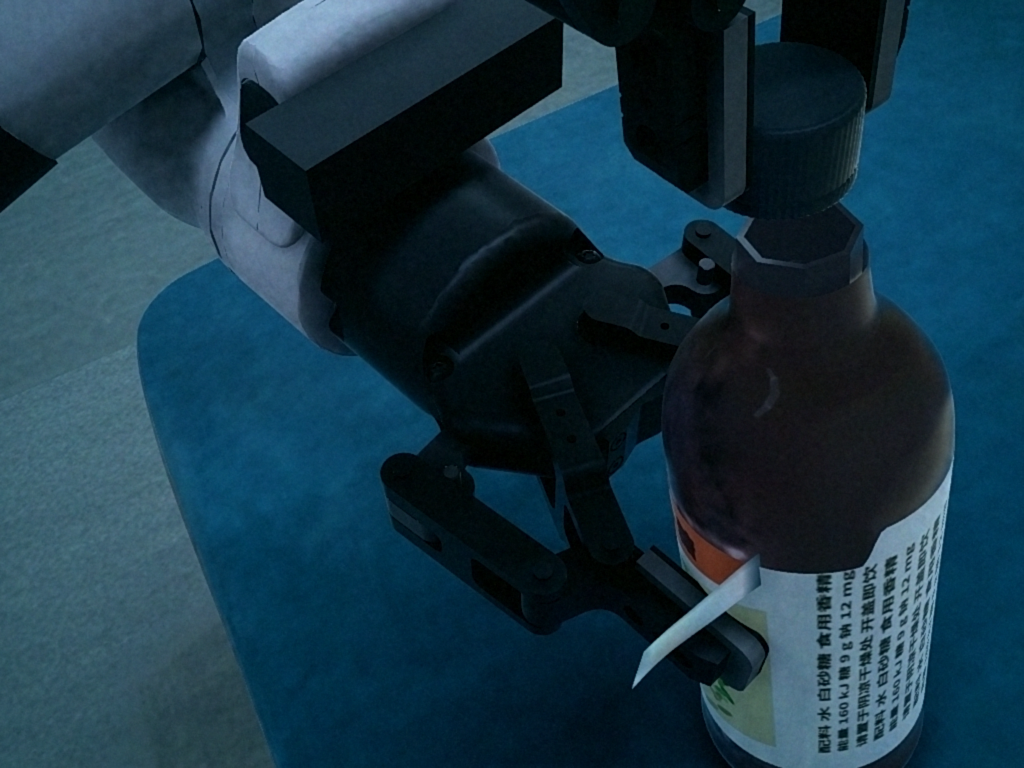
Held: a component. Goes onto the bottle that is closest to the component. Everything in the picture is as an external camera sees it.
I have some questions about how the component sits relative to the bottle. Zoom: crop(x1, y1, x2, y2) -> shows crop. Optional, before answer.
crop(640, 30, 940, 330)
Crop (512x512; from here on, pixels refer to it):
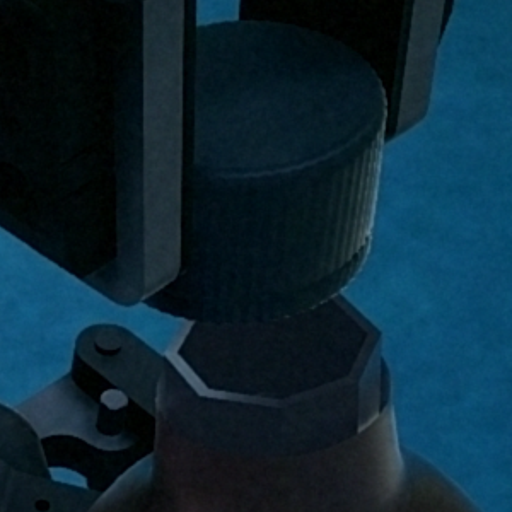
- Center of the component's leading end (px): [230, 237]
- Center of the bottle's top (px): [271, 343]
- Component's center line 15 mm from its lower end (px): [239, 124]
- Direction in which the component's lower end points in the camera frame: [0.13, 0.65, 0.75]
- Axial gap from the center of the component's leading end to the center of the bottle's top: 14.6 mm
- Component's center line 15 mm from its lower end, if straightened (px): [226, 117]
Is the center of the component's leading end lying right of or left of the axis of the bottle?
Left
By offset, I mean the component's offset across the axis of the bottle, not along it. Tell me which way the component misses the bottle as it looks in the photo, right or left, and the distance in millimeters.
Left, 4.1 millimeters
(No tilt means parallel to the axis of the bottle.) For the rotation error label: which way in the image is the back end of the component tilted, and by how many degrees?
Right, 5°
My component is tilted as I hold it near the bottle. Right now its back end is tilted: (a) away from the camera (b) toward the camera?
b
